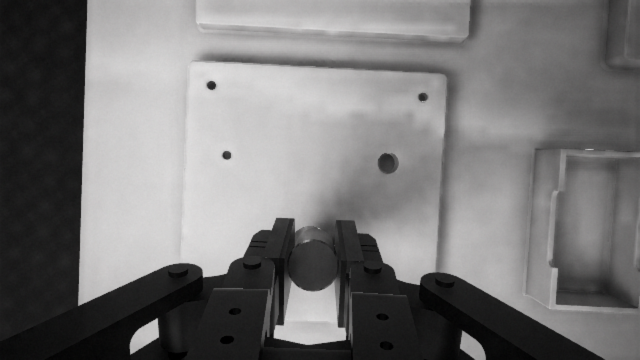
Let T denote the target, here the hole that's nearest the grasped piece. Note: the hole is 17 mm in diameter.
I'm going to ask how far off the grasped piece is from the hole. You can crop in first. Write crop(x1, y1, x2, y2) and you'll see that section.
crop(280, 200, 380, 300)
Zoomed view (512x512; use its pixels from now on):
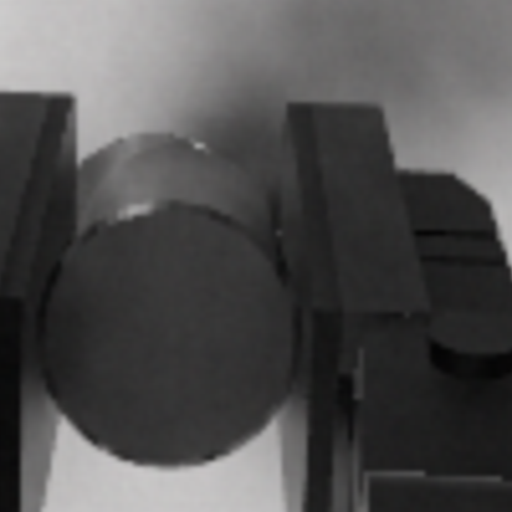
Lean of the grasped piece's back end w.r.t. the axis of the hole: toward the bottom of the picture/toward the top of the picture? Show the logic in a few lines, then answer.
Leading end at [177, 241]
30 mm back along its center line: [172, 291]
If it were straight, that would be at [174, 326]
The difference has a component of 34.8 px toward the top of the picture
At about 14.36 px/mm, that's 34.8 / 14.36 = 2.4 mm
Its back end leans asin(2.4 / 30) = 5° that way, so its leading end points toward the bottom of the picture
Final answer: up
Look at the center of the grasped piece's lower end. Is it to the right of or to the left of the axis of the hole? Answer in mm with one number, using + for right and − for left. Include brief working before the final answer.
Leading end at [177, 241], hole at [153, 236]
Gap along the axis ≈ 2.9 mm
Pushed straight in, it lands at [177, 234]
Its miss has a component of 24.0 px right
Scale that way ≈ 11.86 px/mm
Offset = 24.0 / 11.86 = 2.0 mm
Final answer: 2.0
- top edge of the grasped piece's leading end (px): [177, 144]
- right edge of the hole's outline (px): [256, 236]
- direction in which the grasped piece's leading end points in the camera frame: [0.00, 0.04, 1.00]
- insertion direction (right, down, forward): [-0.01, -0.04, 1.00]
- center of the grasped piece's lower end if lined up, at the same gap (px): [152, 243]
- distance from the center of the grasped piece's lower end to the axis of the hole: 2.0 mm
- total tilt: 5°
